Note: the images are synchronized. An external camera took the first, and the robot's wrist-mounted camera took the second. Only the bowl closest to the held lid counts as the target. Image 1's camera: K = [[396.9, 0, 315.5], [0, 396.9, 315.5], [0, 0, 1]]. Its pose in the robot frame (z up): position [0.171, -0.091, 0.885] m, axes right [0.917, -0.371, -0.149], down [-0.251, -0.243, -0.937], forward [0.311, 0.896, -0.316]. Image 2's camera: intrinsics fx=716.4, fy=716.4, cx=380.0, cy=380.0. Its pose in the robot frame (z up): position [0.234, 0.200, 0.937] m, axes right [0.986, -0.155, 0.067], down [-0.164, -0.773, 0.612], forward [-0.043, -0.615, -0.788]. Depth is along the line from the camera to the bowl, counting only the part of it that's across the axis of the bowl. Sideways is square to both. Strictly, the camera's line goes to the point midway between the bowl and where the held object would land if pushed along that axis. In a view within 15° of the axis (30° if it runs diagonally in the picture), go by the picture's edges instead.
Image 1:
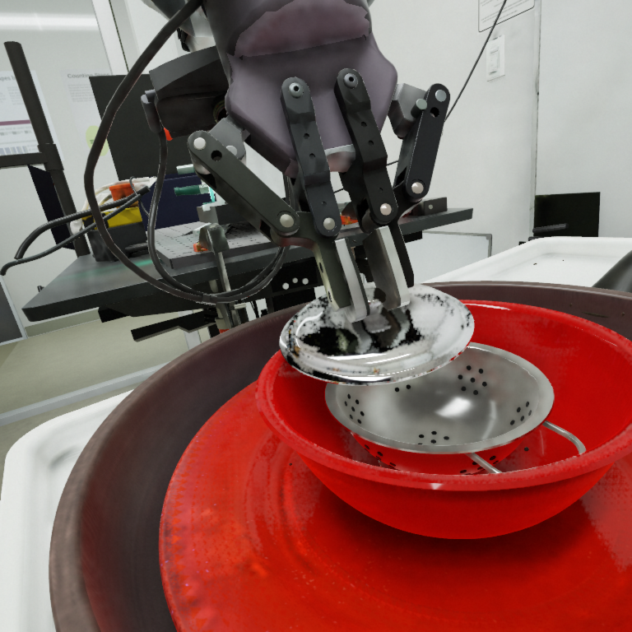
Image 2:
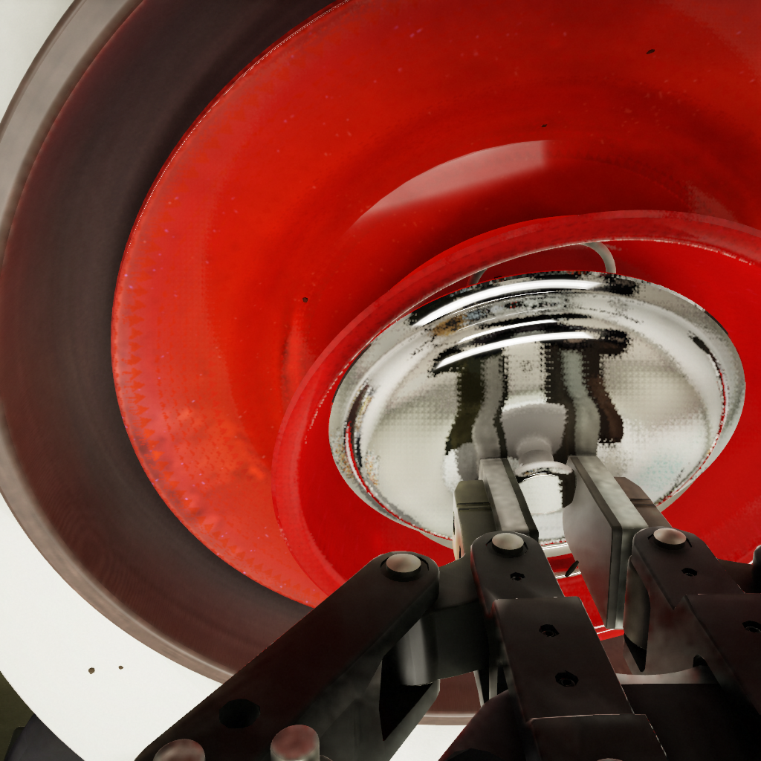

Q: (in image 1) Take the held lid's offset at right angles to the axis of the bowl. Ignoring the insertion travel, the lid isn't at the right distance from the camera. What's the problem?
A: It's too far from the camera.
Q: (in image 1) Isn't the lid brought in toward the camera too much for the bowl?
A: No
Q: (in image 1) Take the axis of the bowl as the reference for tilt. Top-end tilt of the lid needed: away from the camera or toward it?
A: The top end needs tilting 8.6° away from the camera.
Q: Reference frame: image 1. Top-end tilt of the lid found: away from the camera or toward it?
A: The top end is tilted 8.6° toward the camera.
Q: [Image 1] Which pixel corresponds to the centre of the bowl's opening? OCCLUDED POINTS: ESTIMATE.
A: (431,355)
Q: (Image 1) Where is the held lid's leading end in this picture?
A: (372,326)
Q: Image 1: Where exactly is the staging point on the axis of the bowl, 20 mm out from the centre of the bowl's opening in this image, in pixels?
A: (428,314)
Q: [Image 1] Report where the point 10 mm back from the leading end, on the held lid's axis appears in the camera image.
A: (370,309)
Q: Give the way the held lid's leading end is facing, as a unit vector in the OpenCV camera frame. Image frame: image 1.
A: [0.18, 0.88, 0.45]
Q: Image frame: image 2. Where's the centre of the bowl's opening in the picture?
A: (568,486)
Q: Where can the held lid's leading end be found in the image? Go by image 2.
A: (530,431)
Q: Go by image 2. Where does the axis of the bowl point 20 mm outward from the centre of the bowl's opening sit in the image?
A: (589,543)
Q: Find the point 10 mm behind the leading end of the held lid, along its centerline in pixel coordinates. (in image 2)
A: (536,464)
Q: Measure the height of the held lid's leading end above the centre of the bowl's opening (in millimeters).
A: 8.8
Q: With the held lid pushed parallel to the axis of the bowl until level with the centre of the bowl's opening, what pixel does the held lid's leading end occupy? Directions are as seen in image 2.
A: (521,408)
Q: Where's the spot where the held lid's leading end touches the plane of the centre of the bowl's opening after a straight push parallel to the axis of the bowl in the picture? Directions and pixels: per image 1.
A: (374,342)
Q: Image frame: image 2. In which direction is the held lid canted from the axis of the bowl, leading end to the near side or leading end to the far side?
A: near side
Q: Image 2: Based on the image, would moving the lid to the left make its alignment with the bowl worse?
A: Yes
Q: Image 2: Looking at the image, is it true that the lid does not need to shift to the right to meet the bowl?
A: No
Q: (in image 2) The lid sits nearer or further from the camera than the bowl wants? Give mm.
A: Nearer, 33.3 mm.
